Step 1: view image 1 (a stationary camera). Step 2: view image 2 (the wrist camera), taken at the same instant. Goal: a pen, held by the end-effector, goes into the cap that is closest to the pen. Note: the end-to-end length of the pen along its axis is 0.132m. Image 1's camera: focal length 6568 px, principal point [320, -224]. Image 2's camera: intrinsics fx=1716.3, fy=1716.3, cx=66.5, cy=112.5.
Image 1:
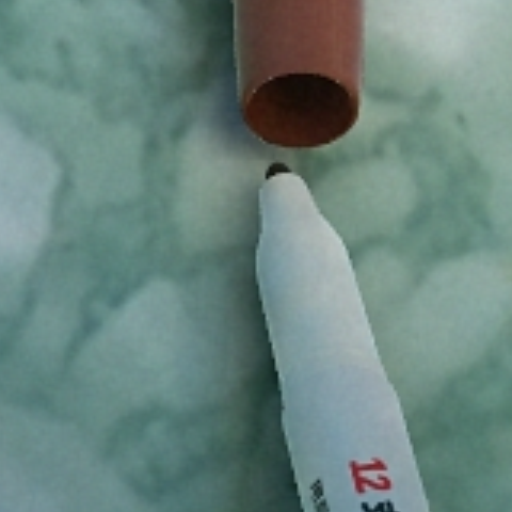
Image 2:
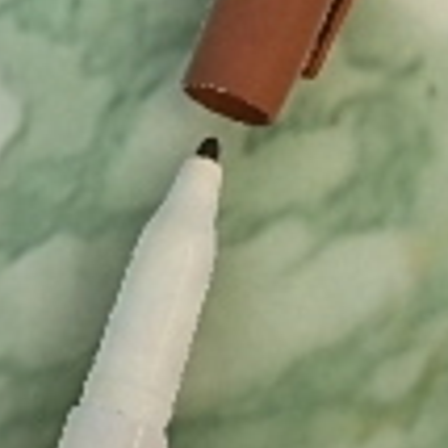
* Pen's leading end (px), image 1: [276, 165]
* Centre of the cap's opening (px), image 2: [226, 105]
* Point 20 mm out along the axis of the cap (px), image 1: [302, 280]
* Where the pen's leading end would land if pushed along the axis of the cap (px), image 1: [275, 144]
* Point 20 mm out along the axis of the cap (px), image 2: [151, 282]
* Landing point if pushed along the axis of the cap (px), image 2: [222, 116]
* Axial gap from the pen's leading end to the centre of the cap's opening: 2.5 mm
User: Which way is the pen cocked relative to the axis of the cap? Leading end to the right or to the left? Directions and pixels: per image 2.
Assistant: Left
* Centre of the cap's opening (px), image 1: [300, 110]
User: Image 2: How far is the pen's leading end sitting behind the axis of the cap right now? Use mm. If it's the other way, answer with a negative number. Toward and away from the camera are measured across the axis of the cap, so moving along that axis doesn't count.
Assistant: 4.9
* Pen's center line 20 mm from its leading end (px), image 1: [314, 312]
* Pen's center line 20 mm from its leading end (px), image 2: [157, 308]
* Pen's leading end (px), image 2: [213, 137]
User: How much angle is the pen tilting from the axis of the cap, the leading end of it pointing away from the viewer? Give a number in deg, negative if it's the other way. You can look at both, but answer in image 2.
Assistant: 11
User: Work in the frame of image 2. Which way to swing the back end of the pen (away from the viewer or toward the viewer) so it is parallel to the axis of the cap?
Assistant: Away
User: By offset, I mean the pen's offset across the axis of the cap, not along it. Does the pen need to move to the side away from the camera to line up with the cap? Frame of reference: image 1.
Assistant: No
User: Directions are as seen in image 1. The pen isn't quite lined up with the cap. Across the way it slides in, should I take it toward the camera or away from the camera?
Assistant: toward
